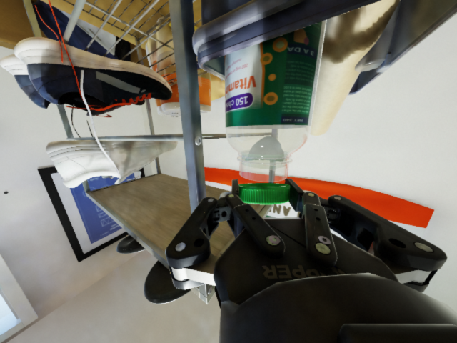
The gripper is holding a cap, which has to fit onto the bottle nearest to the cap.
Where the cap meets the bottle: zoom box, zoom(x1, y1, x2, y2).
zoom(200, 140, 300, 240)
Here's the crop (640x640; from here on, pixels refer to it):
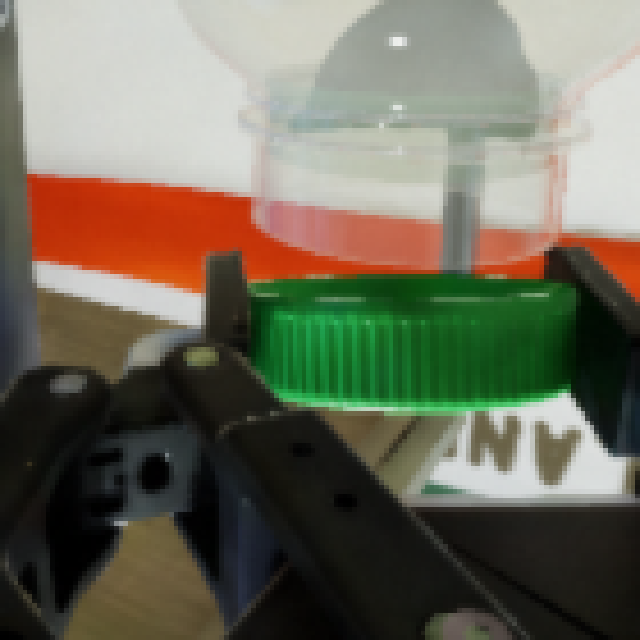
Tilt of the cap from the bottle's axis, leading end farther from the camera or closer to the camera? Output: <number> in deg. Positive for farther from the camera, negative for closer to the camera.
16
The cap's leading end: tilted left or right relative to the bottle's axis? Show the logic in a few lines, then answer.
Leading end at (396, 285)
10 mm back along its center line: (397, 340)
If it were straight, that would be at (393, 336)
The difference has a component of 4.5 px right
At about 5.67 px/mm, that's 4.5 / 5.67 = 0.8 mm
Its back end leans asin(0.8 / 10) = 5° that way, so its leading end points left
Answer: Left
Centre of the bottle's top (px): (400, 219)
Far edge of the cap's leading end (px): (400, 274)
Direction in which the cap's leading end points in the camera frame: [-0.02, -1.00, 0.02]
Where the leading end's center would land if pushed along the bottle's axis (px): (400, 210)
